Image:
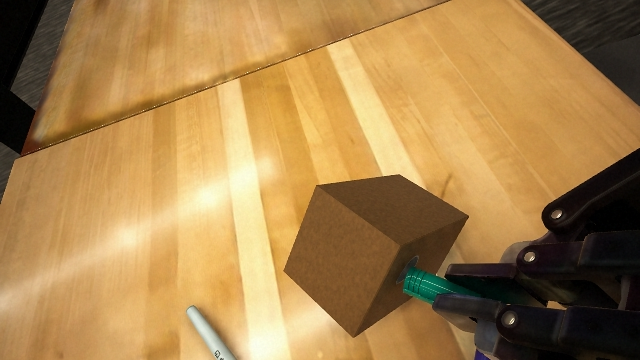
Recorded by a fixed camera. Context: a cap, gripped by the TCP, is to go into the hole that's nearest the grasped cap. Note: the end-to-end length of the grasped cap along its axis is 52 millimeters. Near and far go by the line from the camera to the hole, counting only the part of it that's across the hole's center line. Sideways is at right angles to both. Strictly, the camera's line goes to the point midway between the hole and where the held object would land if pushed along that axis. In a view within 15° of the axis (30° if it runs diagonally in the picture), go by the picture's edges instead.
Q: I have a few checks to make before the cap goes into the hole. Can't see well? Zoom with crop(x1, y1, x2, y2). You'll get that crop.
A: crop(350, 220, 470, 340)
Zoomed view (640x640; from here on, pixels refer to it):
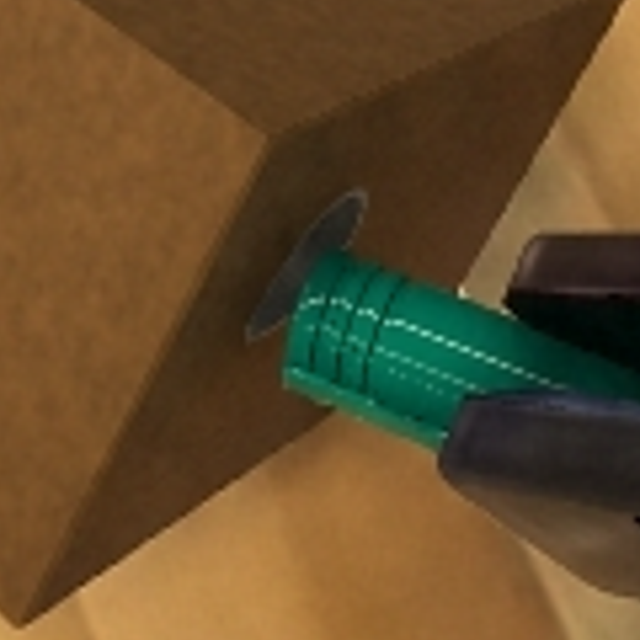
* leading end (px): [306, 314]
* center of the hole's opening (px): [307, 267]
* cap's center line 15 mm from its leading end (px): [468, 380]
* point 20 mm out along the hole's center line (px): [486, 402]
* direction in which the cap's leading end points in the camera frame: [-0.84, -0.26, 0.48]
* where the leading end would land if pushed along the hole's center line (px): [265, 283]
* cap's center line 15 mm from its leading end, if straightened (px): [446, 422]
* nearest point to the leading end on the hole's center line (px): [346, 297]
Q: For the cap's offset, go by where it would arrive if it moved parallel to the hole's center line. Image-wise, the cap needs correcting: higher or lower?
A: Higher
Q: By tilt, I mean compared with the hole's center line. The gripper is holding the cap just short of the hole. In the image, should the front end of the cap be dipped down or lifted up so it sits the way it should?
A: up
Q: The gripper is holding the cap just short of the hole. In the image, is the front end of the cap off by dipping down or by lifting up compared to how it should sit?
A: down
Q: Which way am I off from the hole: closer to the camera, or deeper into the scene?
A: Closer to the camera.
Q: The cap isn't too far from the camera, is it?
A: No, it isn't.
